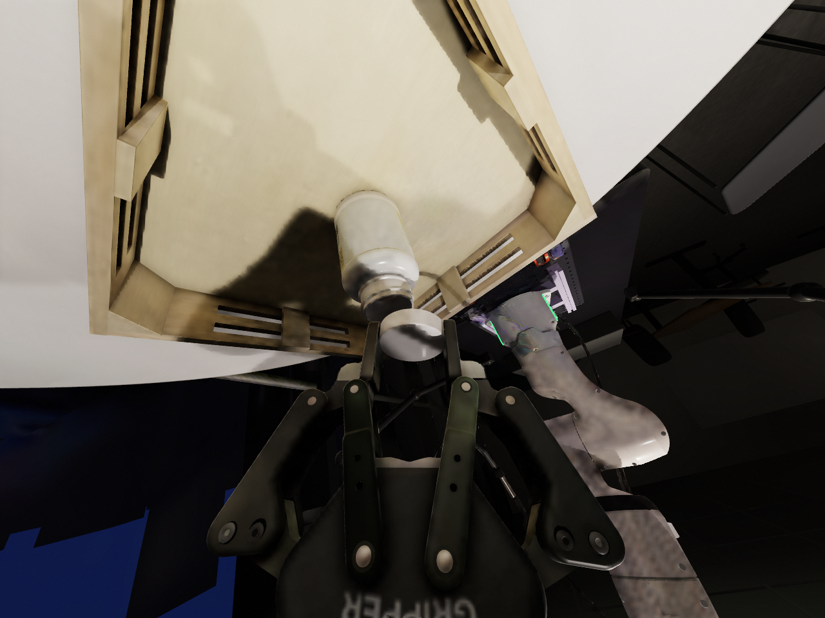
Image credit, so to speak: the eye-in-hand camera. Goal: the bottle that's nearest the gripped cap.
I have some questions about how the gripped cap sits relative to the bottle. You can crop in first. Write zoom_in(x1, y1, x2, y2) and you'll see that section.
zoom_in(330, 240, 480, 390)
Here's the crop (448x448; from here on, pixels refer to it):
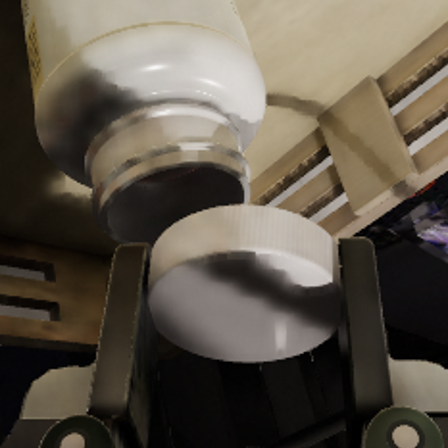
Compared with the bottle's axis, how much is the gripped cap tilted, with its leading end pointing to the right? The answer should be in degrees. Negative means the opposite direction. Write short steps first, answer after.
Leading end at (246, 268)
10 mm back along its center line: (245, 308)
If it were straight, that would be at (258, 311)
The difference has a component of 12.0 px to the left
At about 4.93 px/mm, that's 12.0 / 4.93 = 2.4 mm
Its tail end leans asin(2.4 / 10) = 14° that way, so its leading end points to the right
Answer: 14
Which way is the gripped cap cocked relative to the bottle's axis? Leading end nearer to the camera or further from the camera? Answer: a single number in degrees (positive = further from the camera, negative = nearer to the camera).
11
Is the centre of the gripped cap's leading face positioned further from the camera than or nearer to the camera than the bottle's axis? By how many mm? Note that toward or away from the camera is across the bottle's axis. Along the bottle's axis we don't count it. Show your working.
Leading end at (246, 268), bottle at (176, 209)
Gap along the axis ≈ 20.6 mm
Pushed straight on, it lands at (223, 189)
Its miss has a component of 6.8 px nearer to the camera
Scale that way ≈ 2.37 px/mm
Offset = 6.8 / 2.37 = 2.9 mm
Answer: Nearer, 2.9 mm
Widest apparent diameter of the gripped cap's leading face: 193 px
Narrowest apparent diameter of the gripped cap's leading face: 117 px
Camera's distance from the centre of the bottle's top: 16.8 cm
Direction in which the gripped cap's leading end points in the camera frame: [0.02, -0.74, 0.67]
